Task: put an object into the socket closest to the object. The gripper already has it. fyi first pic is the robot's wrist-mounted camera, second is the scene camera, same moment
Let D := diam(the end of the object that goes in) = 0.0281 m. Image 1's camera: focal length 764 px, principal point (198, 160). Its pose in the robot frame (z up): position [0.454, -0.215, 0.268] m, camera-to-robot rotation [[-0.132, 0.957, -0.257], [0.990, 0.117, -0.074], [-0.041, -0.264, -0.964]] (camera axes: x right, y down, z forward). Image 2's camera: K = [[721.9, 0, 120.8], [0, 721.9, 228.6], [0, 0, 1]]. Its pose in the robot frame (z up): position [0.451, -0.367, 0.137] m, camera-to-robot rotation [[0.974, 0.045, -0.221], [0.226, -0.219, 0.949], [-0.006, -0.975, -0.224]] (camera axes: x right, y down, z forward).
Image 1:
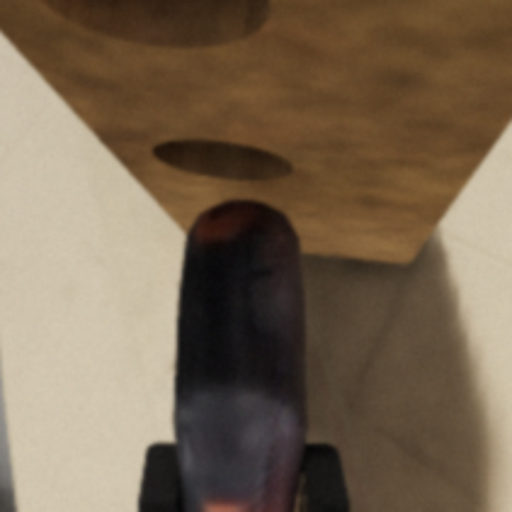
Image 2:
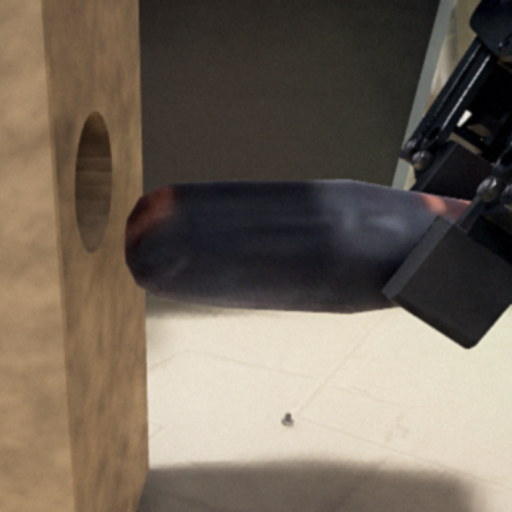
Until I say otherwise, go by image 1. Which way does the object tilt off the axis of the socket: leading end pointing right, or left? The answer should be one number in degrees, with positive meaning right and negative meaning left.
-7
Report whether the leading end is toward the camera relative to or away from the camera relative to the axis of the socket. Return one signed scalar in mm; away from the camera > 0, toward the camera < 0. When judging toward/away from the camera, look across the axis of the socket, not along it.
13.5
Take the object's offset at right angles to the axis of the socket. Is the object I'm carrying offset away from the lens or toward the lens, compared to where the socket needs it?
It's offset away from the lens.
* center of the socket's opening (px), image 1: (222, 161)
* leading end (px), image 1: (241, 202)
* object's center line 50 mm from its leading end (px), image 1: (243, 437)
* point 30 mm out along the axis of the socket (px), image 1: (204, 305)
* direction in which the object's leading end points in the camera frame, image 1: [0.01, -0.97, 0.26]
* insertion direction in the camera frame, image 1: [0.13, -0.96, 0.26]
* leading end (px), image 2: (125, 241)
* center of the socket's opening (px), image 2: (95, 182)
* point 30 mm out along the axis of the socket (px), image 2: (239, 186)
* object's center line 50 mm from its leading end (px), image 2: (359, 247)
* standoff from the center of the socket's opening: 5.2 mm
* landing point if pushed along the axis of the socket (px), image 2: (101, 240)
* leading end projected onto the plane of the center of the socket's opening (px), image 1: (244, 180)
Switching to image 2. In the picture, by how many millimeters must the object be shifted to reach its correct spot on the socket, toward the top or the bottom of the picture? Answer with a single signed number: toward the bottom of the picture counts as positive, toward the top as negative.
-12.3 mm
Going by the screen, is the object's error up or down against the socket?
The error is down on the screen.
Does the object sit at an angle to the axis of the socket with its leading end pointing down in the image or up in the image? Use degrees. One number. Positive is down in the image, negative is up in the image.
1
